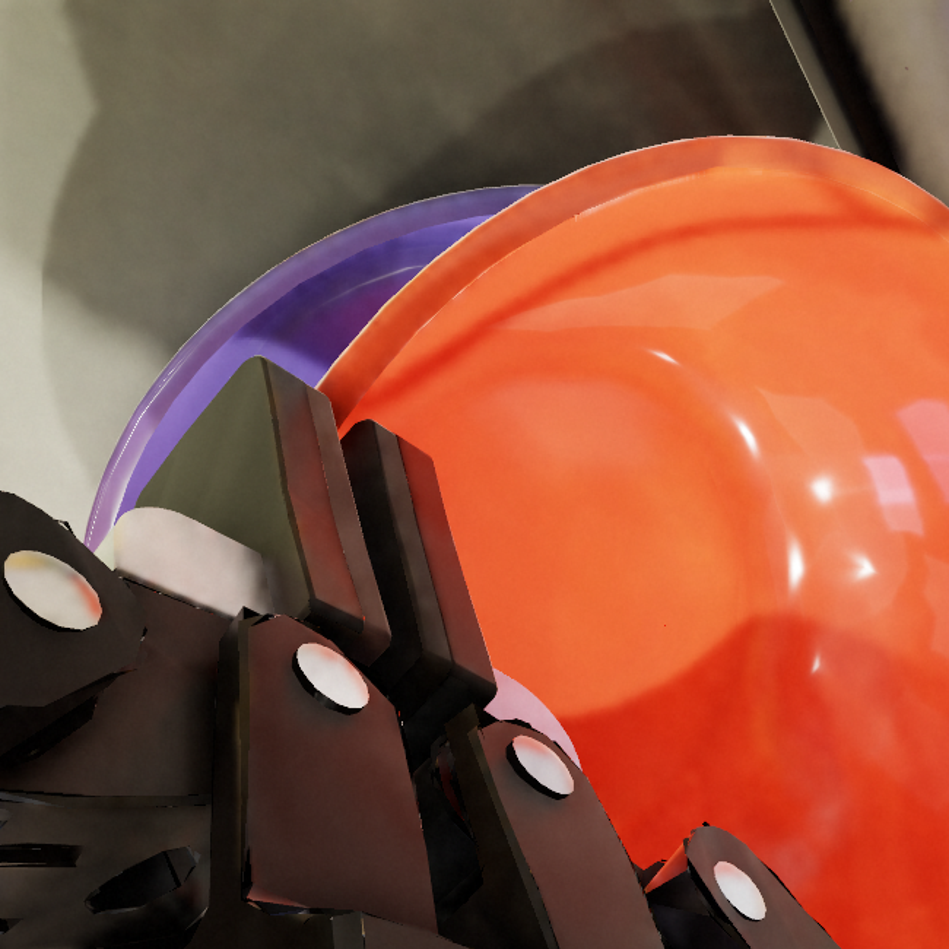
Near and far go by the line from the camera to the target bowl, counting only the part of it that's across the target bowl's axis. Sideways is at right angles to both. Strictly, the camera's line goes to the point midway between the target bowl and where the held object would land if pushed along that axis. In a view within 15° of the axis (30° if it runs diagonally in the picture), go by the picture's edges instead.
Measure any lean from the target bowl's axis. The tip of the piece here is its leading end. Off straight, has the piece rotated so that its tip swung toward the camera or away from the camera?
Away from the camera
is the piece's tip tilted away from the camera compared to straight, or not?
yes
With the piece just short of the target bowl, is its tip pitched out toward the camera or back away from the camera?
Back away from the camera
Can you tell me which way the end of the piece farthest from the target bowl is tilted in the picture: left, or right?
Right
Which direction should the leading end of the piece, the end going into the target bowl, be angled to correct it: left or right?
right
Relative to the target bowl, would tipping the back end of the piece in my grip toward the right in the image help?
No
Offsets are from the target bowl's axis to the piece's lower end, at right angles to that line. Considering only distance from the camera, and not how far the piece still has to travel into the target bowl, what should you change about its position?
Move it farther from the camera
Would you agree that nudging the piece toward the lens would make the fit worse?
Yes
